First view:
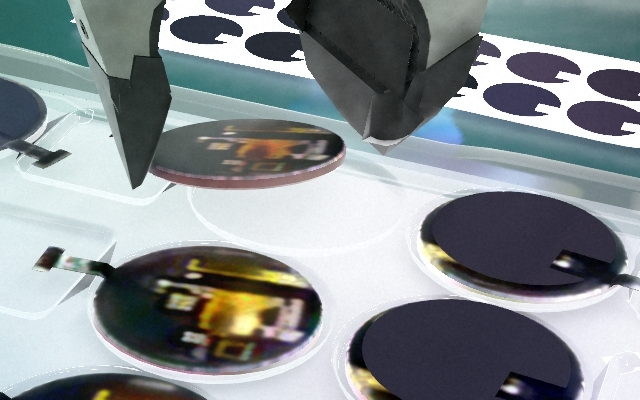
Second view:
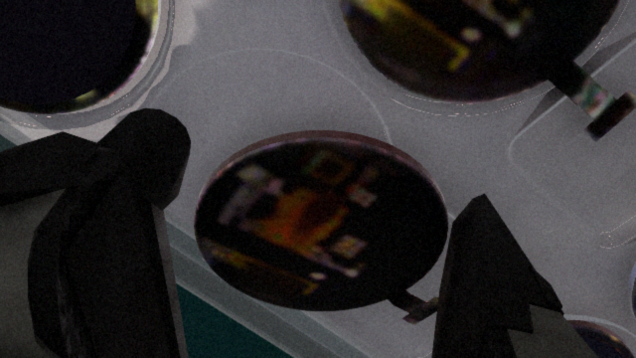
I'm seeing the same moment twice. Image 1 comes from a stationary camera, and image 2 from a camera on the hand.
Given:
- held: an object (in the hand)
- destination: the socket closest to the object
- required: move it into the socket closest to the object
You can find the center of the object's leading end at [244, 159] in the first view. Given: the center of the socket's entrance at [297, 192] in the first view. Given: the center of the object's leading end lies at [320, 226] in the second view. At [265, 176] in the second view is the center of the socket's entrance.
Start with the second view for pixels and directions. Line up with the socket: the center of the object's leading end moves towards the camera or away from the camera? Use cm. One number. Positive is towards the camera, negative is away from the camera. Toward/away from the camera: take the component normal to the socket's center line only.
0.6
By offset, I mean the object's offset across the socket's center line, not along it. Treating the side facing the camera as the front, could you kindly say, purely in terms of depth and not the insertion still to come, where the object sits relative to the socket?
Behind it
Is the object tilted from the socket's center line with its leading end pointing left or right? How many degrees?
left, 1.4°
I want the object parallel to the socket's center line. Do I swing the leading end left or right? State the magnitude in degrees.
right, 1.4°
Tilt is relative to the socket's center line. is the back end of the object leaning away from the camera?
yes
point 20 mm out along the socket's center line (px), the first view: [303, 112]
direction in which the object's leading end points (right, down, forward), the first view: [0.01, 0.95, 0.32]
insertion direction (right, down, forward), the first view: [-0.07, 0.87, 0.48]
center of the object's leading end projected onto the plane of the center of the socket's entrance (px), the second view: [321, 206]
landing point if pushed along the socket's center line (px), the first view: [242, 184]
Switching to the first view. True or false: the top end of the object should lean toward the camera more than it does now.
True
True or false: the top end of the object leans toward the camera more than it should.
False
